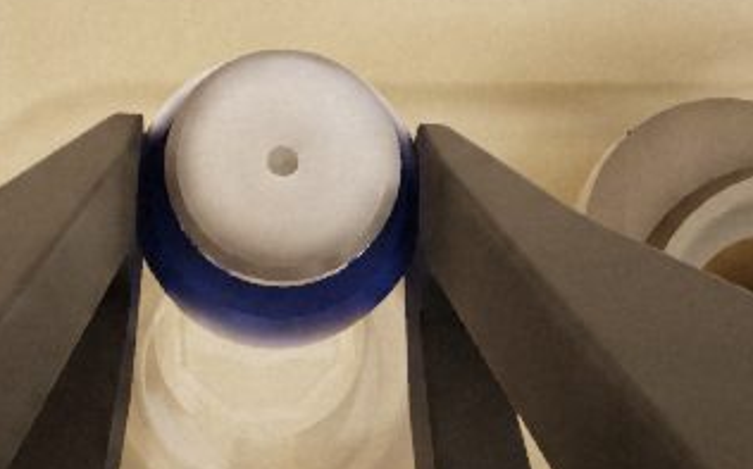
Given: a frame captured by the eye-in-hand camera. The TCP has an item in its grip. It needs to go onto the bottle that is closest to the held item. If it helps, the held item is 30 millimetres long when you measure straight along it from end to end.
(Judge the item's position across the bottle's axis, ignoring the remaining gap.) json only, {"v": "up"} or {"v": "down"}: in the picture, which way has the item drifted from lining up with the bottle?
{"v": "up"}
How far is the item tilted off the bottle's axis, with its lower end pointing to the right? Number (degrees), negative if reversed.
-1
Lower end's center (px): (274, 215)
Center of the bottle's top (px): (259, 326)
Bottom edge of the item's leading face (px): (275, 349)
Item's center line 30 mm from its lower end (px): (282, 161)
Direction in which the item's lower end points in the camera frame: [0.02, 0.18, 0.98]
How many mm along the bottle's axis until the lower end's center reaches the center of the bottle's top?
Can't tell exactly from nearly end-on: about 9 to 24 mm. A side view would help.
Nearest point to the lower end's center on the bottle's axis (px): (259, 318)
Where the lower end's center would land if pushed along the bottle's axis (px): (273, 230)
